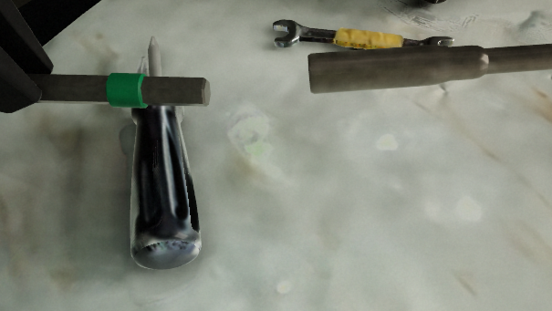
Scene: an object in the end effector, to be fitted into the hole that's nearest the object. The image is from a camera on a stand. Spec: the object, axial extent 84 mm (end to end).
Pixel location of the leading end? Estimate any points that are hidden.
[207, 92]

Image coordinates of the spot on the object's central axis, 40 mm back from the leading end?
[73, 89]

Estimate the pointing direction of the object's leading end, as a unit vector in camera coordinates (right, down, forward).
[1.00, 0.02, 0.03]

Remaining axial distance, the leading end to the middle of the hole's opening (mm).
31.1 mm

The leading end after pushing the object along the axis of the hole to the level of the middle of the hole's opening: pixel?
[310, 84]

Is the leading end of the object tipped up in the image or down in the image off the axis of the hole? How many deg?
Down, 5.5°

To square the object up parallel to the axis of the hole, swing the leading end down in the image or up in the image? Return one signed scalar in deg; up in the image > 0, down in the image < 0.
5.5

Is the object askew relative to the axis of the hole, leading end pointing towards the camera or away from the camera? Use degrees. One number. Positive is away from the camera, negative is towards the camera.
0.4
